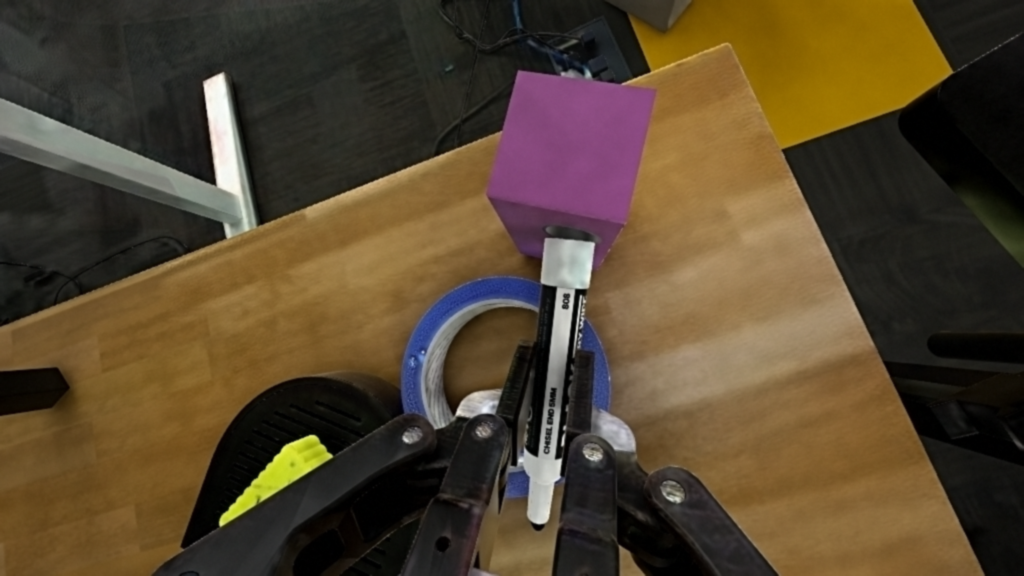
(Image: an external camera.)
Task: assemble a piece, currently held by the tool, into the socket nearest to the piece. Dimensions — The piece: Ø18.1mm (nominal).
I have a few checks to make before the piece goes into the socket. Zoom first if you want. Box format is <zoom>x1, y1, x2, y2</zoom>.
<zoom>430, 180, 660, 410</zoom>
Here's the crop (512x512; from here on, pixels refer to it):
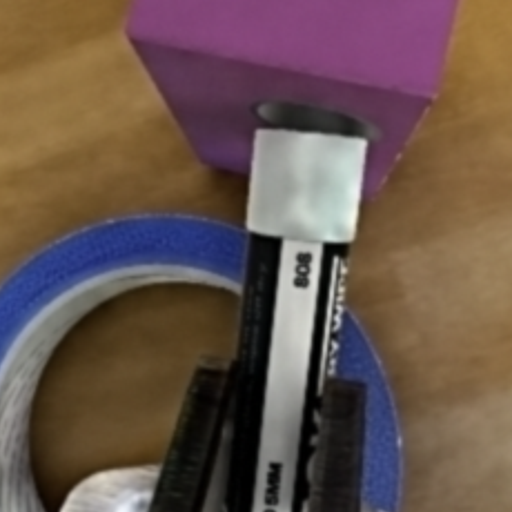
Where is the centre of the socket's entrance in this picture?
x=315, y=123
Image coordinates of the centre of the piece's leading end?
x=310, y=134
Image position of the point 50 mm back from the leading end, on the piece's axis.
x=277, y=425
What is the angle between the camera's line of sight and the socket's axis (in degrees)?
75.8 deg
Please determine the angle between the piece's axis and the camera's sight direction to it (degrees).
88.3 deg
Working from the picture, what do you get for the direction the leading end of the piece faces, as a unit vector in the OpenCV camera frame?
[0.10, -0.99, -0.12]
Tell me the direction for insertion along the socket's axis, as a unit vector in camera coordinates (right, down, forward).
[0.24, -0.97, 0.07]
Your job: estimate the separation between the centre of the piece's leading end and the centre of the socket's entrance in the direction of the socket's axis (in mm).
2.8 mm
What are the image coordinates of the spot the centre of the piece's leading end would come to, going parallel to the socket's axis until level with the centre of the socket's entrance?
x=314, y=117
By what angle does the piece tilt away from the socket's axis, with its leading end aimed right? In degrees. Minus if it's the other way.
-7.1
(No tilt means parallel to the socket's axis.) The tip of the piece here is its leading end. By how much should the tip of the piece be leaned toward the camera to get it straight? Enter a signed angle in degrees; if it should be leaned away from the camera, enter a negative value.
-11.7°
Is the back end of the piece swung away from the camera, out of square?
Yes
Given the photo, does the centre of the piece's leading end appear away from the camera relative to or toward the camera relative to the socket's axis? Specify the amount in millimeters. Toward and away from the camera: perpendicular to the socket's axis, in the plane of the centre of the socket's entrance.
Toward, 3.3 mm
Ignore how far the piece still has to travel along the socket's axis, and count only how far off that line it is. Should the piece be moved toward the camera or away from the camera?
away from the camera
